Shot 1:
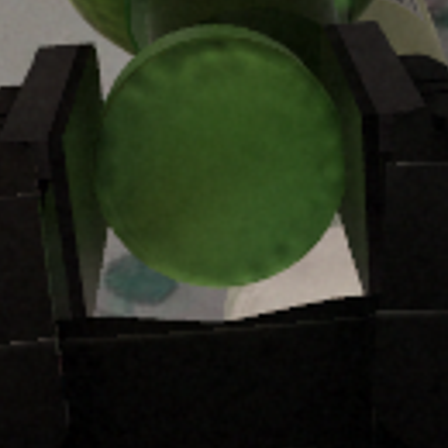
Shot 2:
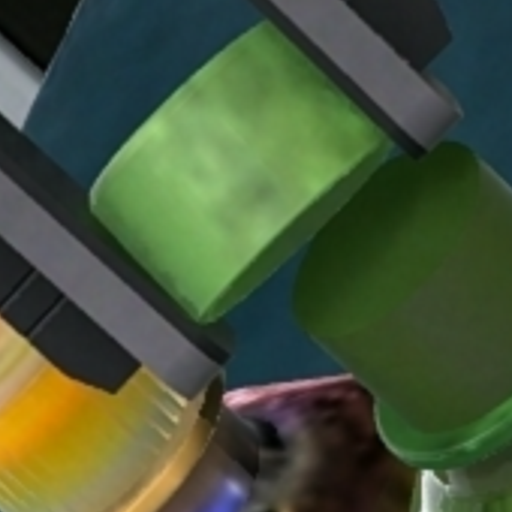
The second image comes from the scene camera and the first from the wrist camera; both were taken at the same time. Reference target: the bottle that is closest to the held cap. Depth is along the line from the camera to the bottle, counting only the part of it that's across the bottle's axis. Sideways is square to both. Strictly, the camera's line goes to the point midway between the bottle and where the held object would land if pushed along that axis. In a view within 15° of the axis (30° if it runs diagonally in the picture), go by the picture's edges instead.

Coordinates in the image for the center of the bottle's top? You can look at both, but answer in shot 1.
(252, 89)
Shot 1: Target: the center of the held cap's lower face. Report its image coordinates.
(215, 141)
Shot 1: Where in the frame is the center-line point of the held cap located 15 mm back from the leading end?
(219, 162)
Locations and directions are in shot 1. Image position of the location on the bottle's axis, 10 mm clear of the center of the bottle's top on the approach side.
(259, 141)
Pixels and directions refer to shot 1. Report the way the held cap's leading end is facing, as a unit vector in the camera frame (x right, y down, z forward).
[-0.09, -0.06, 0.99]
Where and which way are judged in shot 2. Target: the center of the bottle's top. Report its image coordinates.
(384, 238)
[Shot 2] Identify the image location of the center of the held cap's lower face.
(300, 231)
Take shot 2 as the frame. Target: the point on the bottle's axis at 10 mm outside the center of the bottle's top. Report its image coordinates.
(322, 180)
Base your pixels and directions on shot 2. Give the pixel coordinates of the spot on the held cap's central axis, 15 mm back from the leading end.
(201, 128)
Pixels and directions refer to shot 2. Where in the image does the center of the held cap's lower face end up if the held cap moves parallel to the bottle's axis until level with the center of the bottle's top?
(350, 278)
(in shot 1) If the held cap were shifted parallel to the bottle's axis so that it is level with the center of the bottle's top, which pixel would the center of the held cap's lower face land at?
(210, 99)
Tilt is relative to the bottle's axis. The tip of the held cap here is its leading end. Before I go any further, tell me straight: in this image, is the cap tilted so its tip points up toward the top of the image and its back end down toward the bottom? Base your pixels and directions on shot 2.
No
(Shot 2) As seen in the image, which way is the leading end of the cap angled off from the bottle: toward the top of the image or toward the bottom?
bottom
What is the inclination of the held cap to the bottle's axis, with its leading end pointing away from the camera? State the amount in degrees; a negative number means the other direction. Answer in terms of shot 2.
-33
